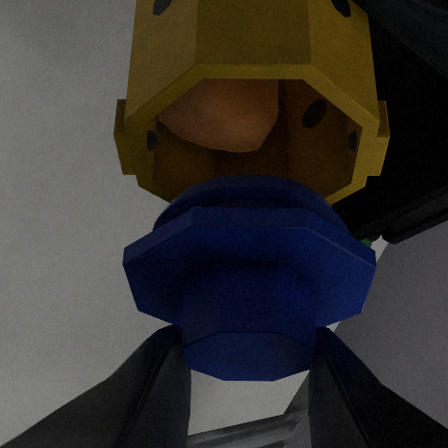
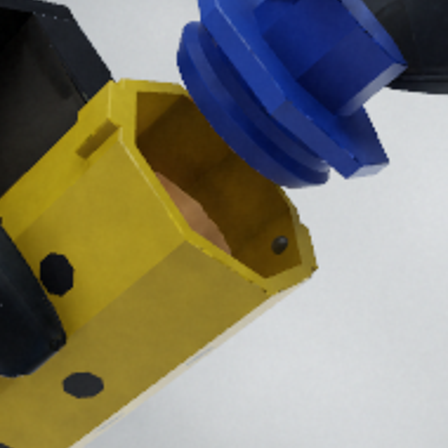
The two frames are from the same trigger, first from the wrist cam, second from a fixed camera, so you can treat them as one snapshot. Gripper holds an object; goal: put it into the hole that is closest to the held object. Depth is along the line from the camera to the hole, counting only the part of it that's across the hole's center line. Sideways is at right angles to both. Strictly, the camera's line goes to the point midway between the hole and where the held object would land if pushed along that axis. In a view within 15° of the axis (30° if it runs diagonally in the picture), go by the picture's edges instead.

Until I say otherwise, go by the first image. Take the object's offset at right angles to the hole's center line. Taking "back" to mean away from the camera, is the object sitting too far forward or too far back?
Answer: too far back
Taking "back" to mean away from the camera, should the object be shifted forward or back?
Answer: forward
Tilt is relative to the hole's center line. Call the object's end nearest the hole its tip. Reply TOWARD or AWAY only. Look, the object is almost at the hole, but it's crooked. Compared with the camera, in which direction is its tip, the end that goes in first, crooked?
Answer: TOWARD
